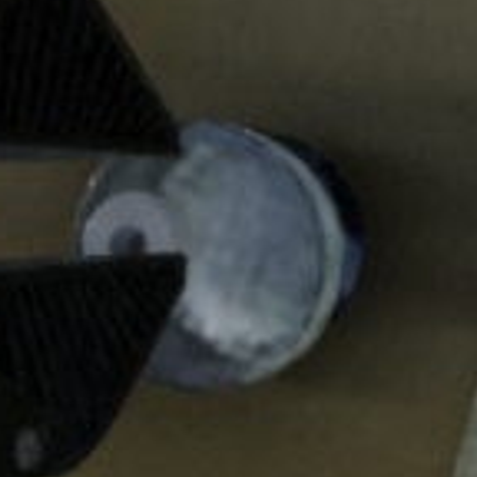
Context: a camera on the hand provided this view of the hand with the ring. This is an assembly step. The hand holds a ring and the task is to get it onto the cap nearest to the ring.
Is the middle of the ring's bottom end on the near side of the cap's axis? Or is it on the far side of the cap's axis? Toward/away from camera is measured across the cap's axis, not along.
near side

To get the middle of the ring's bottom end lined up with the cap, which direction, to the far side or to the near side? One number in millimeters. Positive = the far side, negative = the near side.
8

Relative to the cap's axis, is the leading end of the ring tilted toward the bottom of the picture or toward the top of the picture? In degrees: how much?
5 degrees down

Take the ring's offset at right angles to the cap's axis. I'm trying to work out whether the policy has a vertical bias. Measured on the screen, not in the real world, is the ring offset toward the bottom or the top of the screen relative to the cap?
Top

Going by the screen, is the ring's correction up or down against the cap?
The correction is down on the screen.

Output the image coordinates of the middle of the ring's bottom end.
[146, 249]

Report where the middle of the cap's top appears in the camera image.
[194, 257]

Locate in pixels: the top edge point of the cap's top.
[193, 119]

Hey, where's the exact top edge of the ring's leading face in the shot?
[148, 194]

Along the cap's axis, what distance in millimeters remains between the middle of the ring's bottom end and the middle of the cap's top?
31 mm

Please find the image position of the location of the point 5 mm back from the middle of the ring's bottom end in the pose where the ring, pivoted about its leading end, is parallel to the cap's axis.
[129, 249]

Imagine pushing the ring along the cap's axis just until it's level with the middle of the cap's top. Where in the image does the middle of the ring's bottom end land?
[236, 251]

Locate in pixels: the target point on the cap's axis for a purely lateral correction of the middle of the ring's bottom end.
[98, 256]

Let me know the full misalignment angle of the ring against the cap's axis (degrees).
5
